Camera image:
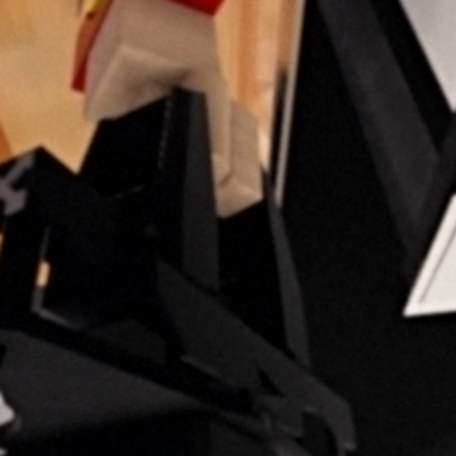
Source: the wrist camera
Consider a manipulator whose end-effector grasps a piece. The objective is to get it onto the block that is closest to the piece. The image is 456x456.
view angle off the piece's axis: 48°
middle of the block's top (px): [151, 103]
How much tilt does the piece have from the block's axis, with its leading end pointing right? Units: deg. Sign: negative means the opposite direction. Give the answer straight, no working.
6
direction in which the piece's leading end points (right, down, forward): [0.04, -0.77, 0.64]
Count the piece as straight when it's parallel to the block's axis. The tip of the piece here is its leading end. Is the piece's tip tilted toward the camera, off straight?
Yes.
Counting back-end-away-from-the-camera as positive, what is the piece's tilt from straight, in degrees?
2 degrees
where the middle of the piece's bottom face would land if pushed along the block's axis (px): [193, 101]
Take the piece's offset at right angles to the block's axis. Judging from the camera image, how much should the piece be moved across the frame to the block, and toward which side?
11.1 mm toward the left
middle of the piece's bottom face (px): [193, 109]
